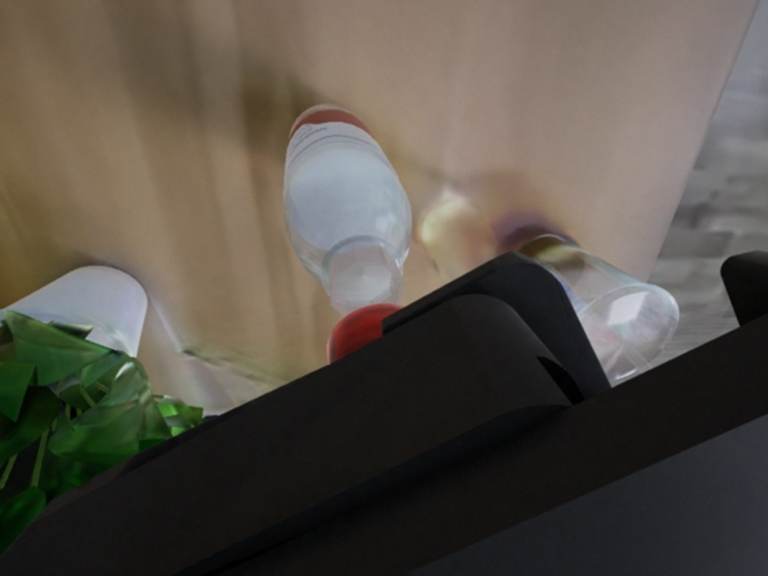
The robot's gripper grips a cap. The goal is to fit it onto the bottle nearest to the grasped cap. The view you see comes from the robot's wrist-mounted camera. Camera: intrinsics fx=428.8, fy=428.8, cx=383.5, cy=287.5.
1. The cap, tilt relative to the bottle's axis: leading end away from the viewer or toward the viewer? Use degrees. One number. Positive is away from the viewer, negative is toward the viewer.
0
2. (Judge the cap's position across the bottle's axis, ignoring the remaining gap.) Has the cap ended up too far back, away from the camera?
Yes
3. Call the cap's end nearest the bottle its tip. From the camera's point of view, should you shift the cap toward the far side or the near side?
The near side
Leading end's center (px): (380,347)
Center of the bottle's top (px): (367,293)
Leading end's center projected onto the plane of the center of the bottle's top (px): (368,298)
